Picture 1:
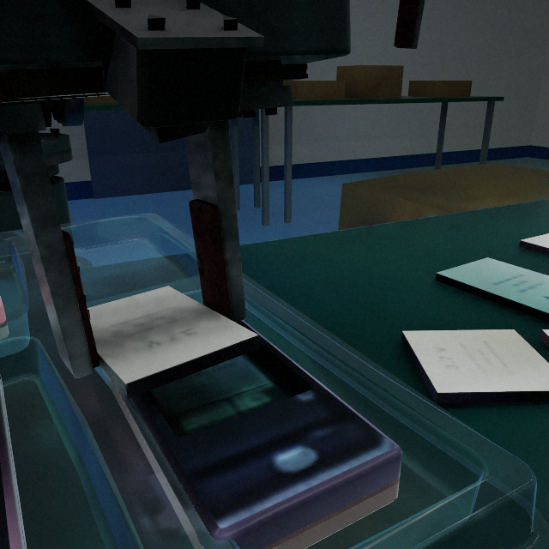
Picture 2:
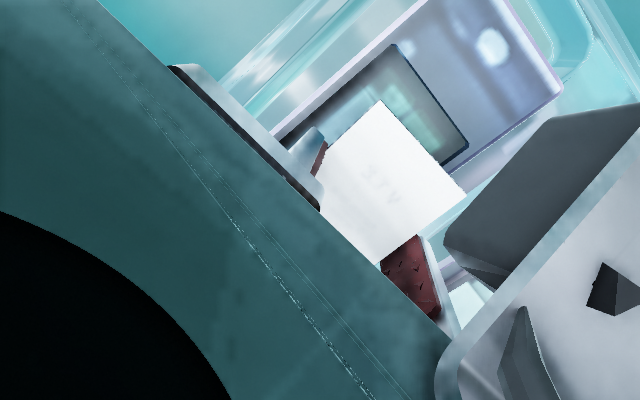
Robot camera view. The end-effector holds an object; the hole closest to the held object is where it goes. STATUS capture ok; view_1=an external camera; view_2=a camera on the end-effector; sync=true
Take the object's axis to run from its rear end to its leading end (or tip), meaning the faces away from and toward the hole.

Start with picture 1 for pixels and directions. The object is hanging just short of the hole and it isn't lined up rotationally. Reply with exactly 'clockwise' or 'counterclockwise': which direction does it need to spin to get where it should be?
clockwise
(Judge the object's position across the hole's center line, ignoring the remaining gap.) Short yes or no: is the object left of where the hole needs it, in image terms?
Yes
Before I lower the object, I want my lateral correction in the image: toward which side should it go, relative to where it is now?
The right.
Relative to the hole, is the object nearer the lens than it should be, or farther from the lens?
Farther
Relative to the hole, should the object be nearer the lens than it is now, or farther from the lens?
Nearer
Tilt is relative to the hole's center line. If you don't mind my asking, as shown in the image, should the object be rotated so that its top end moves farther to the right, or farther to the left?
Its top end should move 4° farther to the right.
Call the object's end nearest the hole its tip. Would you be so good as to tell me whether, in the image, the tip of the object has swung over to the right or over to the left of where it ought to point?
It has swung 4° over to the right.
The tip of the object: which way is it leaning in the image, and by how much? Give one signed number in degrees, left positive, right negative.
-4°
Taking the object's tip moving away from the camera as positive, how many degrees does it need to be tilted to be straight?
4°
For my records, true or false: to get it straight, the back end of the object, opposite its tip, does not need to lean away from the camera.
True
